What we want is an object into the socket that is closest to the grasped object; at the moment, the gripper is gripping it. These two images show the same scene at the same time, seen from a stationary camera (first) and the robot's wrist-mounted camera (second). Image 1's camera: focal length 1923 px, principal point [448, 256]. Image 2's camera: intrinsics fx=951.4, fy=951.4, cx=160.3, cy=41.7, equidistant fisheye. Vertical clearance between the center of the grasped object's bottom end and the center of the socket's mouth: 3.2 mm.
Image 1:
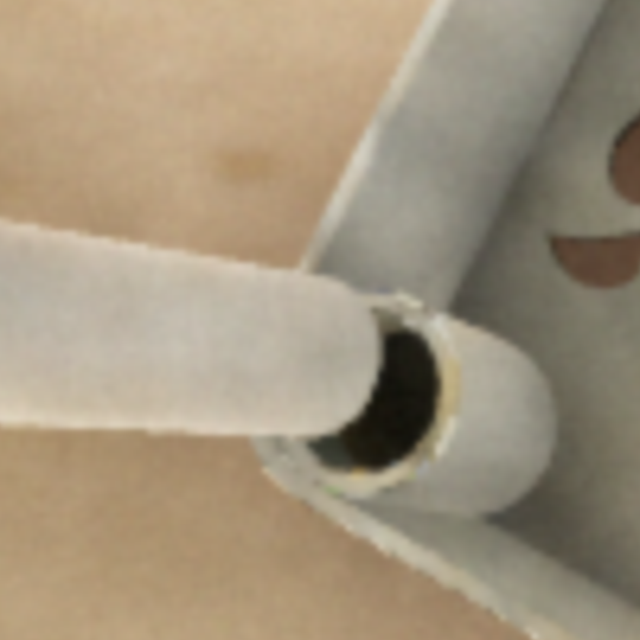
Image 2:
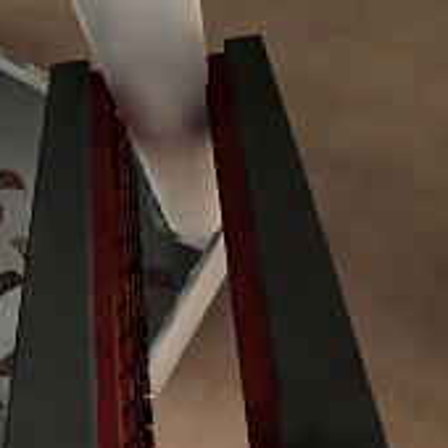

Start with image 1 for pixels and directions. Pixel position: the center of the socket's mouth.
[361, 391]
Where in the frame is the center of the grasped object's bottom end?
[314, 356]
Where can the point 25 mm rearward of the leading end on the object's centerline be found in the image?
[102, 333]
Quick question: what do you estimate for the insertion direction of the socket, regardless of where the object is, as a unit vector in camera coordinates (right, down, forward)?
[0.35, 0.19, 0.92]
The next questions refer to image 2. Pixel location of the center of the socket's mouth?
[186, 200]
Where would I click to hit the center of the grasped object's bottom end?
[195, 209]
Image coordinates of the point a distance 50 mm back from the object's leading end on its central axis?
[175, 137]
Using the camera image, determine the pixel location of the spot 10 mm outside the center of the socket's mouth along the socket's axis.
[174, 192]
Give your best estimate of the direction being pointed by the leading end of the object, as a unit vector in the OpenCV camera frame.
[0.09, 0.38, 0.92]
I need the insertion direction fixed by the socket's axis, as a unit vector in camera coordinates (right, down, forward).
[0.25, 0.30, 0.92]
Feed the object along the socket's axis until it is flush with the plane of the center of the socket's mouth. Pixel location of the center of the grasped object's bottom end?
[198, 211]
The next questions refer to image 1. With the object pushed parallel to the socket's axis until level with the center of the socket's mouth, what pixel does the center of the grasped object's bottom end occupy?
[331, 362]
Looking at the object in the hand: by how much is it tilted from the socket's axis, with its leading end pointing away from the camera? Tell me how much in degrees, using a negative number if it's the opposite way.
-7
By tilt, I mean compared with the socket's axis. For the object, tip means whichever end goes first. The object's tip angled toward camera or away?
toward
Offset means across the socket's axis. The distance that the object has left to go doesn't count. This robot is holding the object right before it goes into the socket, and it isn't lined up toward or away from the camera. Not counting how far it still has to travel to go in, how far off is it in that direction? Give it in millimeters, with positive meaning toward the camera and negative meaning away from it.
-3.2 mm
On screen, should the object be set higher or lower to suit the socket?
lower
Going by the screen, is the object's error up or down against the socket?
The error is up on the screen.
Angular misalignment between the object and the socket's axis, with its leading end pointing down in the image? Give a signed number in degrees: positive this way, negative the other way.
-7
